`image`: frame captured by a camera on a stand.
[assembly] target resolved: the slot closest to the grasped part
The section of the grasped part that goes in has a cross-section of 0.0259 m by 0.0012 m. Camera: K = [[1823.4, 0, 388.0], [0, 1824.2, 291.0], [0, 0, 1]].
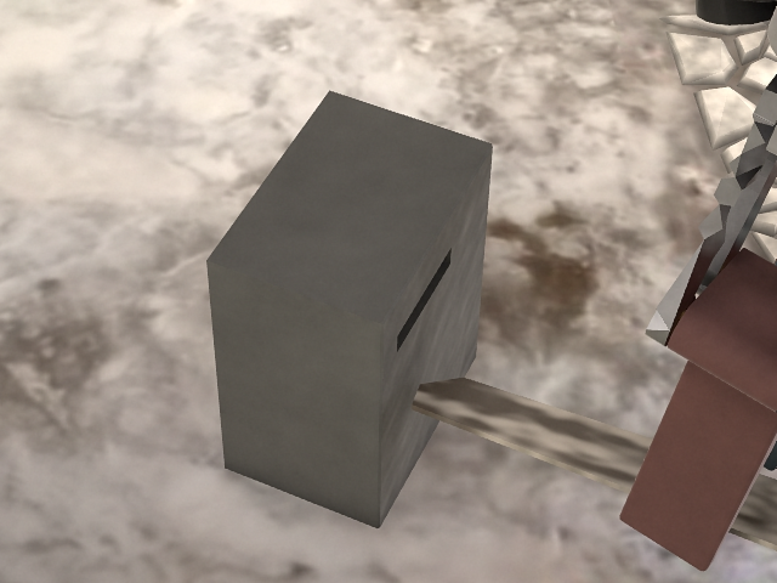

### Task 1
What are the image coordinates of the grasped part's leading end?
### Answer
[419, 386]
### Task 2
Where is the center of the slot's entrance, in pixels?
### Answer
[424, 299]
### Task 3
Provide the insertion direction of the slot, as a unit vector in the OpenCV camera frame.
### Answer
[-0.91, -0.32, 0.27]
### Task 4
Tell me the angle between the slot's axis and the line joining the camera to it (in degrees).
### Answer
76°
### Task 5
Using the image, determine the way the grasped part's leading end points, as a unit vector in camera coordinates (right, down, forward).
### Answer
[-0.84, -0.28, 0.46]
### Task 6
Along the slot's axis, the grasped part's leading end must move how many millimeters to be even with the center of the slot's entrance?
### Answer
4.3 mm
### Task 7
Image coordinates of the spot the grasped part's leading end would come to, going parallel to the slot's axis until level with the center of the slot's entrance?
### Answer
[403, 380]
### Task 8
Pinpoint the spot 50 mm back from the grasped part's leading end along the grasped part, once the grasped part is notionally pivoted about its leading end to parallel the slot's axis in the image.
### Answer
[619, 460]
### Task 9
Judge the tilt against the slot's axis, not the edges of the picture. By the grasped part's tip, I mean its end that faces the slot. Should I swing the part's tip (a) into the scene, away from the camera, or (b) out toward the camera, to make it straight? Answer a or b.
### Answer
b
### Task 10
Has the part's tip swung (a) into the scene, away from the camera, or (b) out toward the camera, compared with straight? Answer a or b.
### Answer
a
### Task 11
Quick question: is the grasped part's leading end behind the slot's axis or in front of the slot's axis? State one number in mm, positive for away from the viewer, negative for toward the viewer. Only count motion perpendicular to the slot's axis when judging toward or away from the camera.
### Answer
7.1
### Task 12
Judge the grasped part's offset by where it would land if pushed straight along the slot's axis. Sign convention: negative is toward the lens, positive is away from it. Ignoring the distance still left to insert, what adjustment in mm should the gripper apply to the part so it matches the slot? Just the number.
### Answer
-7.1
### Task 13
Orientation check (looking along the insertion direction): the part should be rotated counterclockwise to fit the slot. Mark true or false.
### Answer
True
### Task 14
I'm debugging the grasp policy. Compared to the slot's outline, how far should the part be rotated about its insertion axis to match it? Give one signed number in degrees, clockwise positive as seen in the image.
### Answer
-28°
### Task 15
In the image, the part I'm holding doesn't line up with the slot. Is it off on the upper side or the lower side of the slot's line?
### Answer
lower
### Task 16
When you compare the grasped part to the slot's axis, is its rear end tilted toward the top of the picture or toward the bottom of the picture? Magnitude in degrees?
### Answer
up, 1°
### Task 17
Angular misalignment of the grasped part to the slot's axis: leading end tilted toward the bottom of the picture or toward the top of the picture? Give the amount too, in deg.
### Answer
down, 1°
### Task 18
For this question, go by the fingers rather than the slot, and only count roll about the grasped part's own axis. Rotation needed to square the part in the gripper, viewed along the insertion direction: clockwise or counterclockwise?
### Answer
Counterclockwise
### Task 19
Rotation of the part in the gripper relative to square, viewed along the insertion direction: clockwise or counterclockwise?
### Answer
Clockwise
